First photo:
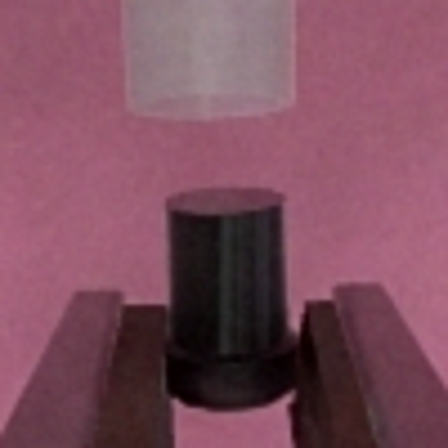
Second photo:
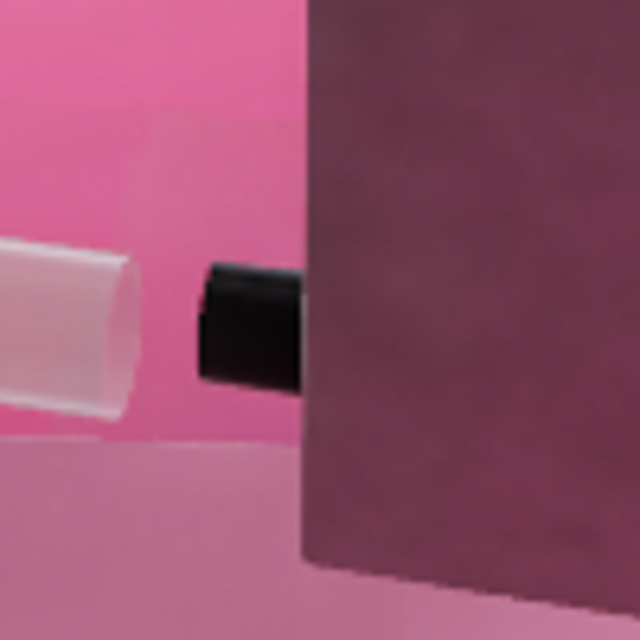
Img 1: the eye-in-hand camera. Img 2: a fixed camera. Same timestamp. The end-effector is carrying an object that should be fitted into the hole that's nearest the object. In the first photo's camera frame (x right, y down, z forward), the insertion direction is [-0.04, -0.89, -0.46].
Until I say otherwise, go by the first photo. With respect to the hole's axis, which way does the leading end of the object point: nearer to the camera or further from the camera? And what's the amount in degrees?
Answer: further, 1 degree

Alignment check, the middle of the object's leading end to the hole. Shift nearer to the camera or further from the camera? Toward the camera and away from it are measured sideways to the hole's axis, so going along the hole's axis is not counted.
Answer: further

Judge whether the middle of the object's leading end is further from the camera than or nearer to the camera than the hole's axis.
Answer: nearer

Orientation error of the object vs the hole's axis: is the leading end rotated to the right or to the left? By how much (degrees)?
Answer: left, 1 degree

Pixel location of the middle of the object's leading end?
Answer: [224, 199]

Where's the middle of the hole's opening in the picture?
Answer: [210, 104]

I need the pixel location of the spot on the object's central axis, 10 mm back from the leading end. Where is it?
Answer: [230, 362]

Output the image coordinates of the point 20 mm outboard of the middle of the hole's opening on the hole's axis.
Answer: [220, 424]

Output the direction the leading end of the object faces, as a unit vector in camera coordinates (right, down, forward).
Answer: [-0.05, -0.89, -0.45]

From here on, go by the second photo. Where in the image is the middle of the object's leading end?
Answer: [209, 322]

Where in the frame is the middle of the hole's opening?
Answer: [122, 338]

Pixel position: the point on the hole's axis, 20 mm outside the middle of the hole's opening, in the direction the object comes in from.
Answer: [460, 386]

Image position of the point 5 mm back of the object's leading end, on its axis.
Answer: [294, 332]

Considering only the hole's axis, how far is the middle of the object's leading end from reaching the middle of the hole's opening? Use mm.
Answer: 5 mm

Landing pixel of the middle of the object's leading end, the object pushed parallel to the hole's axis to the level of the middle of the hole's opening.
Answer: [124, 310]

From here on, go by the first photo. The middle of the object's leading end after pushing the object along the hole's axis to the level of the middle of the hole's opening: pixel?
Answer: [222, 108]

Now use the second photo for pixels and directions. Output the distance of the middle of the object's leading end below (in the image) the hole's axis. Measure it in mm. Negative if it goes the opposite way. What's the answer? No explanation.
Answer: -2

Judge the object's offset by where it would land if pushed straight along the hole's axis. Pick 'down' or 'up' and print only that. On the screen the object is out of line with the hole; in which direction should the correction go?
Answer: down
